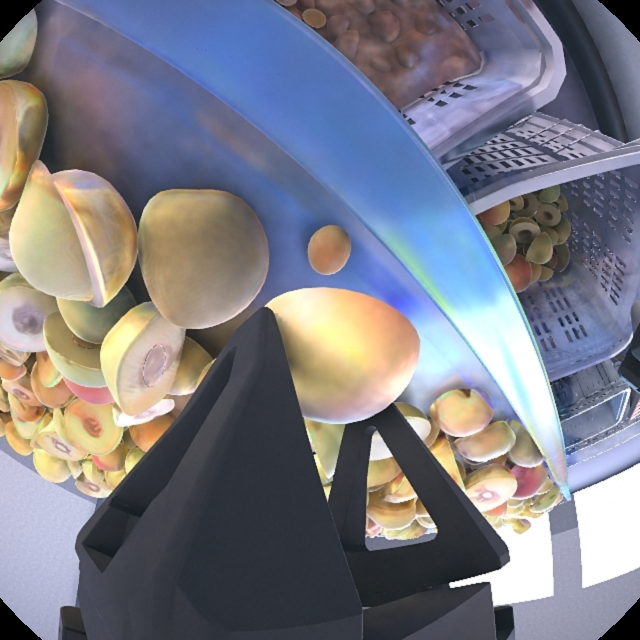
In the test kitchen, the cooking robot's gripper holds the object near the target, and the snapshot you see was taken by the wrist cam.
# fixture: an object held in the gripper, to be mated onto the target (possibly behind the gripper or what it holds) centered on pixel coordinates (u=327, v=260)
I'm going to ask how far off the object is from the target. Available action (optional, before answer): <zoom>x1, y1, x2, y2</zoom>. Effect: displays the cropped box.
<zoom>210, 220, 440, 450</zoom>
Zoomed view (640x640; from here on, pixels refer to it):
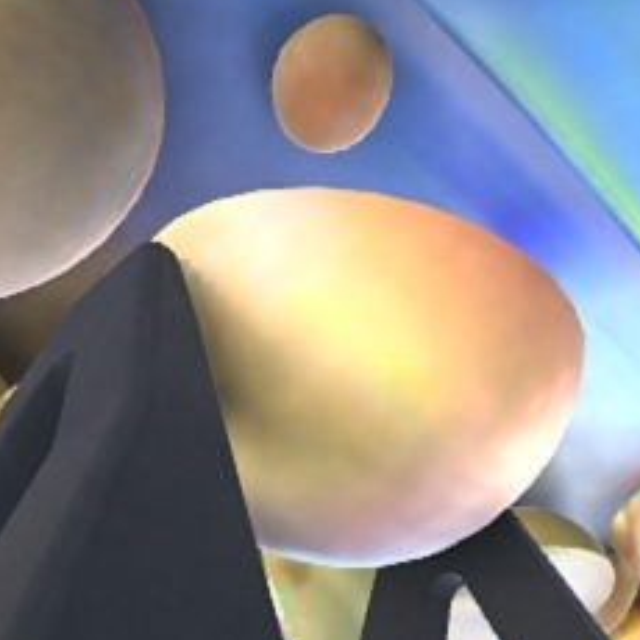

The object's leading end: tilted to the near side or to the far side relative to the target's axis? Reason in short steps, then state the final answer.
If it were straight, the object would be seen about 51° from end-on
It's seen about 57° from end-on
Its tail end leans 57 - 51 = 6° to the far side, so its leading end points to the near side
Final answer: near side

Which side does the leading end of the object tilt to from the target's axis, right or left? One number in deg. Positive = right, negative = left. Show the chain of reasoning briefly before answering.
Leading end at (350, 349)
20 mm back along its center line: (325, 501)
If it were straight, that would be at (340, 495)
The difference has a component of 14.7 px left
At about 9.29 px/mm, that's 14.7 / 9.29 = 1.6 mm
Its tail end leans asin(1.6 / 20) = 5° that way, so its leading end points right
Final answer: 5

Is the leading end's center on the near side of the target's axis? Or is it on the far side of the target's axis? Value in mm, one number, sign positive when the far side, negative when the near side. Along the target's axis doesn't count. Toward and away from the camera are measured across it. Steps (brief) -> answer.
Leading end at (350, 349), target at (328, 113)
Gap along the axis ≈ 34.1 mm
Pushed straight on, it lands at (361, 172)
Its miss has a component of 56.3 px to the far side
Scale that way ≈ 5.43 px/mm
Offset = 56.3 / 5.43 = 10.4 mm
Final answer: 10.4
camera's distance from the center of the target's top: 11.7 cm
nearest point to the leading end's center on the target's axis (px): (308, 288)
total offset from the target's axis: 11.7 mm
